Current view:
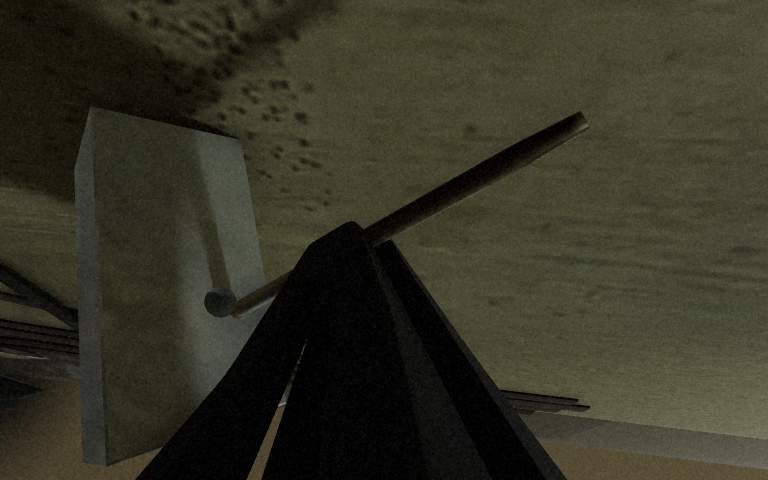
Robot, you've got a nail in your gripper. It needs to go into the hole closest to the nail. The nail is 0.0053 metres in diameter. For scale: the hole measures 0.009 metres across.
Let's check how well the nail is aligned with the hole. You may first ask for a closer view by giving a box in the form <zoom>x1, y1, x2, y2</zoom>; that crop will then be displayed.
<zoom>190, 260, 330, 400</zoom>
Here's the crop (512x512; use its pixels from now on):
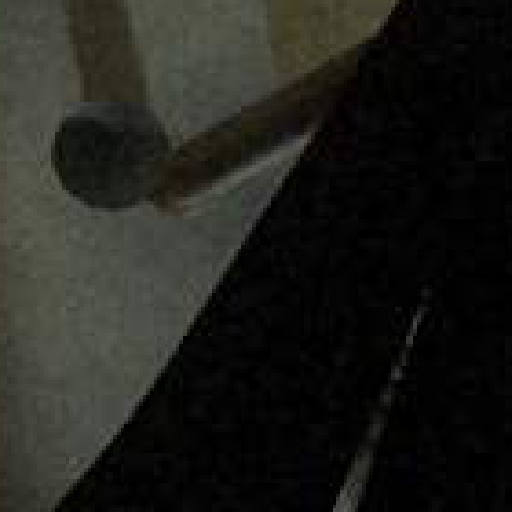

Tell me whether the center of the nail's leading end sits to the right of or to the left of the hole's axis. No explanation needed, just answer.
right

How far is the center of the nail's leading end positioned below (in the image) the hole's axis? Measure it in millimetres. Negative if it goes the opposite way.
+2.8

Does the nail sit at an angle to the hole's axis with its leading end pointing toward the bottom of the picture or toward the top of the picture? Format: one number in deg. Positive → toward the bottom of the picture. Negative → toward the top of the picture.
+9

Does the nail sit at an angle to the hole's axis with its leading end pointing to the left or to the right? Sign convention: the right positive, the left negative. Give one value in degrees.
-11

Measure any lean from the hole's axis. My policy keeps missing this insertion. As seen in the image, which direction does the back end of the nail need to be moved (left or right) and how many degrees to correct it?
Left, 11 degrees

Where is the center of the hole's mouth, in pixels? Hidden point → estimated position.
(113, 153)

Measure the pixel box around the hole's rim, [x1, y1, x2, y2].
[51, 96, 171, 211]

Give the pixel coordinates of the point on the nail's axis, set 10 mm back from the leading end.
(249, 142)

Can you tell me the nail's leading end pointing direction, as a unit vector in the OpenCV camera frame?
[-0.80, 0.43, 0.43]

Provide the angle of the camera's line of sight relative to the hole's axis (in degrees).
25°

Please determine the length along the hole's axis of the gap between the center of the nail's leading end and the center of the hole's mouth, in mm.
3.1 mm

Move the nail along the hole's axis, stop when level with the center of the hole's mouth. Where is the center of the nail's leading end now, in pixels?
(149, 197)

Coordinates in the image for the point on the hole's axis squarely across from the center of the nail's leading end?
(128, 142)

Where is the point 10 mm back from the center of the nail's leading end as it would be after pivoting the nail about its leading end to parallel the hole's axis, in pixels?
(222, 154)

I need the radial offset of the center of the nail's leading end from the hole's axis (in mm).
4.5 mm
